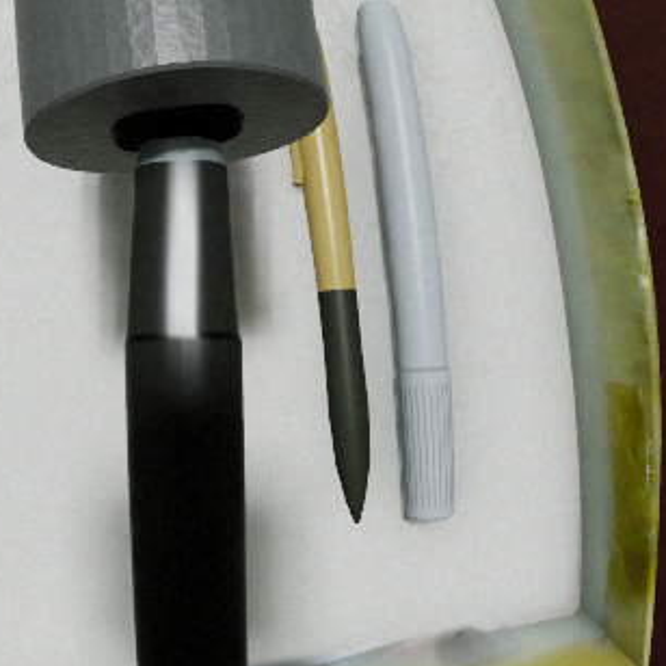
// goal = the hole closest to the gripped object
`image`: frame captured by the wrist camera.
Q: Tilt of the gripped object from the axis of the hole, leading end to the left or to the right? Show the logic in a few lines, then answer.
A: Leading end at (180, 149)
50 mm back along its center line: (189, 530)
If it were straight, that would be at (226, 526)
The difference has a component of 36.7 px to the left
At about 7.62 px/mm, that's 36.7 / 7.62 = 4.8 mm
Its tail end leans asin(4.8 / 50) = 6° that way, so its leading end points to the right
Answer: right
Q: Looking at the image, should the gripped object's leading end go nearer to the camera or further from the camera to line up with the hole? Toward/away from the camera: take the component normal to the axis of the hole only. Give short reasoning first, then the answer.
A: Leading end at (180, 149), hole at (178, 129)
Gap along the axis ≈ 2.3 mm
Pushed straight in, it lands at (178, 133)
Its miss has a component of 4.1 px further from the camera
Scale that way ≈ 2.51 px/mm
Offset = 4.1 / 2.51 = 1.6 mm
Answer: nearer
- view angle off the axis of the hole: 70 degrees
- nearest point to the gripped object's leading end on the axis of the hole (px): (180, 145)
